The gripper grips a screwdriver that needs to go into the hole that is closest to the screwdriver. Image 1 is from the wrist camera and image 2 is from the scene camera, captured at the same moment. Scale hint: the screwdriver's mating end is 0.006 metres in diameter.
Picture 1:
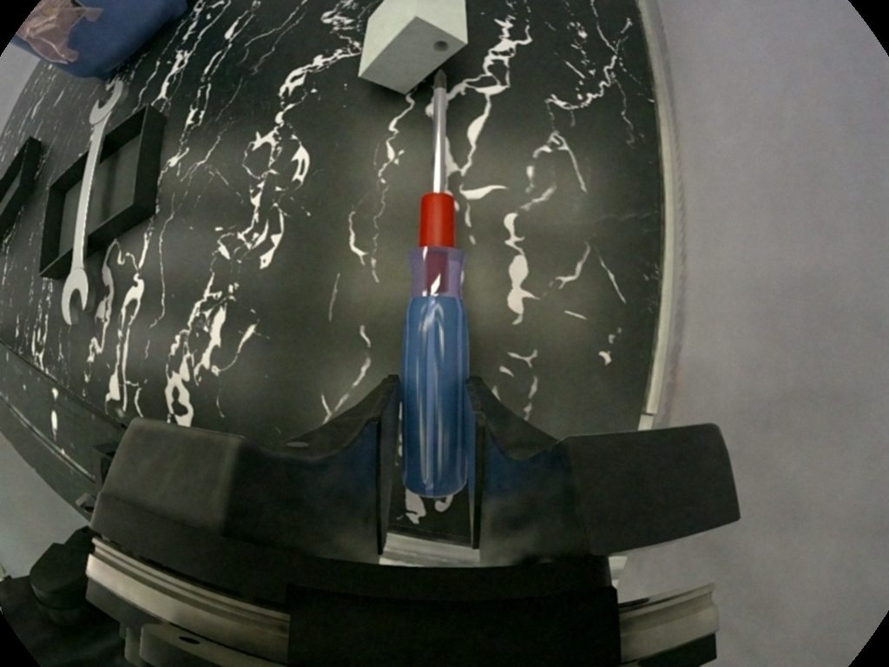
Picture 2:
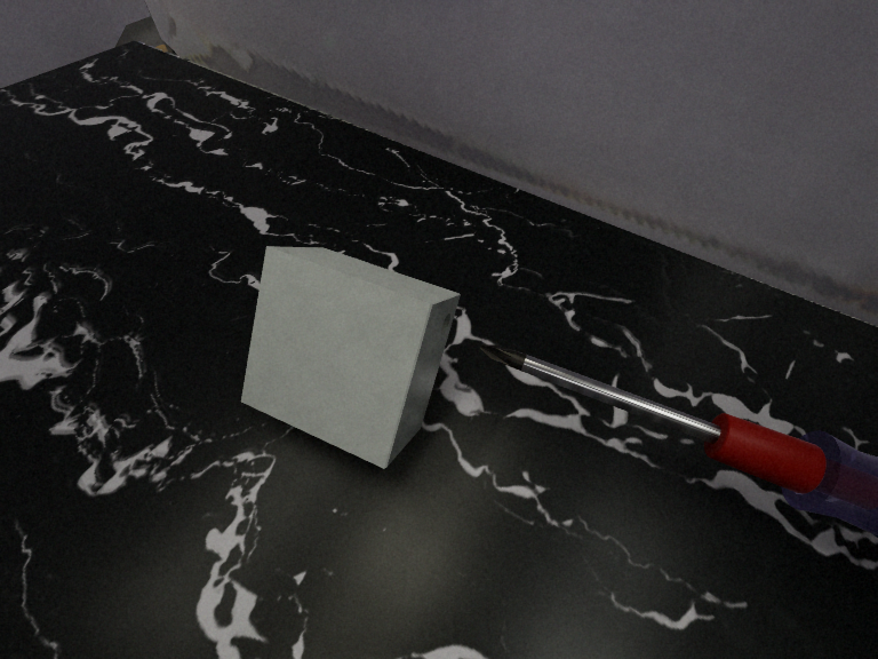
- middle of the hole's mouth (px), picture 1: (440, 46)
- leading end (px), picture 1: (440, 69)
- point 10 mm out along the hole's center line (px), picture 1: (440, 58)
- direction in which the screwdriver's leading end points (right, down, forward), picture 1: [0.01, -1.00, 0.05]
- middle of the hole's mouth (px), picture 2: (445, 324)
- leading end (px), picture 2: (481, 346)
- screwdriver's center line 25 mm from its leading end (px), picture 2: (549, 372)
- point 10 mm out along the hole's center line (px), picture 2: (472, 333)
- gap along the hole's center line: 13.9 mm
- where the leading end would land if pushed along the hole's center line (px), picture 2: (445, 333)
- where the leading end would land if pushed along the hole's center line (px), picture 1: (440, 53)
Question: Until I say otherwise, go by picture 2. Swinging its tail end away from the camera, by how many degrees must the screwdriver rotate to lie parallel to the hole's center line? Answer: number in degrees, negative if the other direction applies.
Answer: 1
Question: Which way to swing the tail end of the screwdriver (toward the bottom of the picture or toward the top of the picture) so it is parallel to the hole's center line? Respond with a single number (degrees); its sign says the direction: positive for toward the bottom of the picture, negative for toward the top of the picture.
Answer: -1
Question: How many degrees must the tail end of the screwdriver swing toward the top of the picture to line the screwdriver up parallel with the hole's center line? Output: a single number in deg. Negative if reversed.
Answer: 1
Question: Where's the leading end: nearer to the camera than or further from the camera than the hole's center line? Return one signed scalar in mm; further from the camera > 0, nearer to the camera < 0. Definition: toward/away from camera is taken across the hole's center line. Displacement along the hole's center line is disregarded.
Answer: 4.2
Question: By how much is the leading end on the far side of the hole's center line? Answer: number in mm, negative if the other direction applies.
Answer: 4.2
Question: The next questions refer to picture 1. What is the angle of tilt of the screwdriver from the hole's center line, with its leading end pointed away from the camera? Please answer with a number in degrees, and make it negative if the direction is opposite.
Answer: 0
